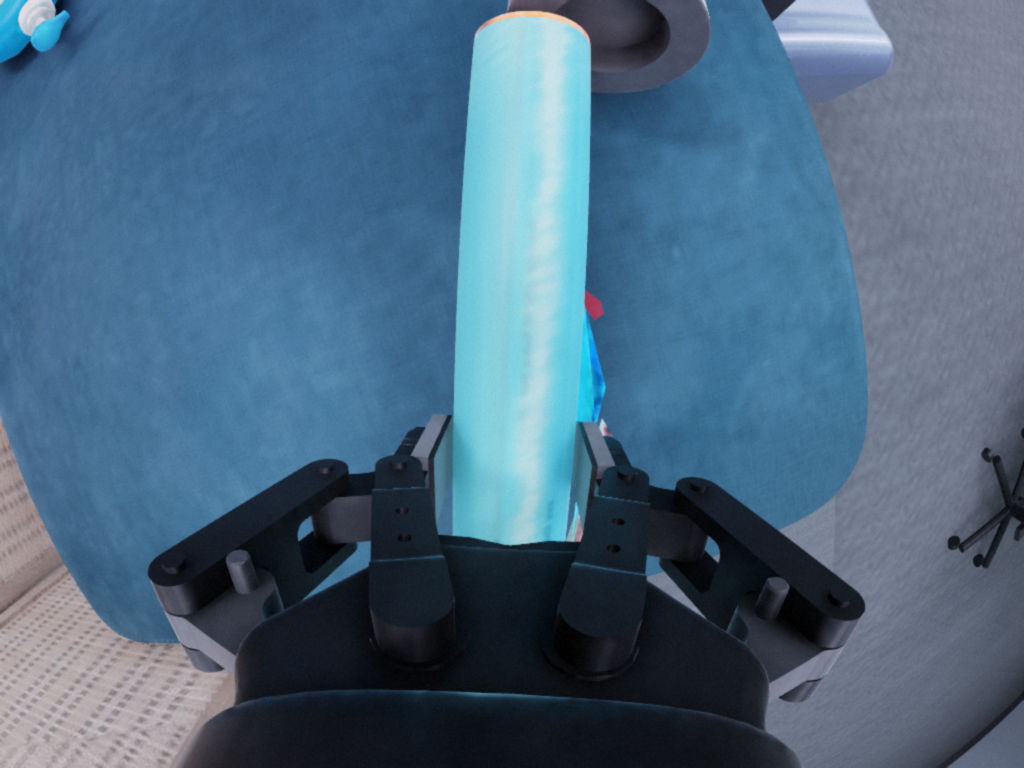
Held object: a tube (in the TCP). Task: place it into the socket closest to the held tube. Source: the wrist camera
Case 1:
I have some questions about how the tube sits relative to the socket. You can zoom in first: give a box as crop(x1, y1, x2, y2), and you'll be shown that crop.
crop(360, 0, 880, 520)
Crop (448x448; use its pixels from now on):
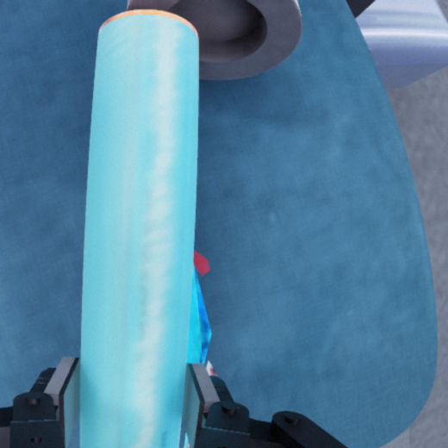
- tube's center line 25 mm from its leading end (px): (146, 84)
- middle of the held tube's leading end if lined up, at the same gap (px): (215, 40)
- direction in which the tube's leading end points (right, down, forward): [0.05, -0.98, -0.17]
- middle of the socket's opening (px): (214, 30)
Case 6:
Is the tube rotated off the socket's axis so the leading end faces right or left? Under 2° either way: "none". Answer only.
none
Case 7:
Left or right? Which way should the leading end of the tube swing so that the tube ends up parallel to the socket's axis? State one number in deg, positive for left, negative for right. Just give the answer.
1
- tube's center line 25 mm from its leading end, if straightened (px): (146, 78)
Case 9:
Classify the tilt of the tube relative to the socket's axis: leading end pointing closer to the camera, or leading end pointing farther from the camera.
closer
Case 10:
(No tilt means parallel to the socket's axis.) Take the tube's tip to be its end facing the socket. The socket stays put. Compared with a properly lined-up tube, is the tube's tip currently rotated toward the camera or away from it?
The tip is rotated 12° toward the camera.
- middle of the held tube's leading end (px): (148, 36)
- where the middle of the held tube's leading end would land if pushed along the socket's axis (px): (149, 25)
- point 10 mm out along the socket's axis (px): (215, 45)
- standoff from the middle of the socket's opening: 6.8 mm
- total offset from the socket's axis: 28.2 mm
